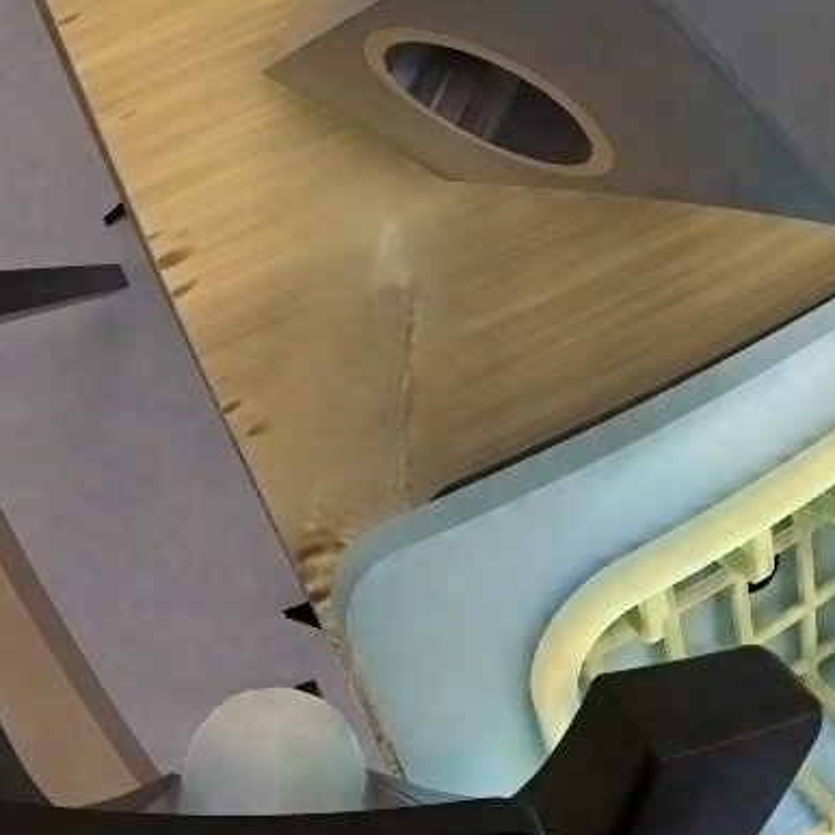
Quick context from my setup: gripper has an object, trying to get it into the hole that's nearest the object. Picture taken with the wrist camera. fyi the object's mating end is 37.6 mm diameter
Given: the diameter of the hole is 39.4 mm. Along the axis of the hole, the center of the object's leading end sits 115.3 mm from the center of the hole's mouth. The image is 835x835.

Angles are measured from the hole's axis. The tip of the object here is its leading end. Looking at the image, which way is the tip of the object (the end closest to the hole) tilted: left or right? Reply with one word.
left
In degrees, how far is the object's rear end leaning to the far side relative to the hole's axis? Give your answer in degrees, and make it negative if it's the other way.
12.8
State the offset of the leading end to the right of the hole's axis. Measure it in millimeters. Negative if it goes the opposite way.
20
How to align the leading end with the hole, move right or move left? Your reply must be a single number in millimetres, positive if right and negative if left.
-20
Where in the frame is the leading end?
[281, 713]
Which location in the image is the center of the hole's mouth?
[486, 106]
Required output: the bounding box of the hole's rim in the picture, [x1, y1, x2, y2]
[383, 42, 591, 165]
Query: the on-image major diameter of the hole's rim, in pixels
231 px
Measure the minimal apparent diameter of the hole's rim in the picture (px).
74 px
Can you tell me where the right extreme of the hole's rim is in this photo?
[590, 159]
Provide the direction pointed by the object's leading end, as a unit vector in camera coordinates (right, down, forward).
[0.05, -0.96, -0.27]
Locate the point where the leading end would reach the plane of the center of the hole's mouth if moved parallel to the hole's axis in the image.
[587, 160]
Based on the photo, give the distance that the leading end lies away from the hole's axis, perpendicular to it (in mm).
20 mm
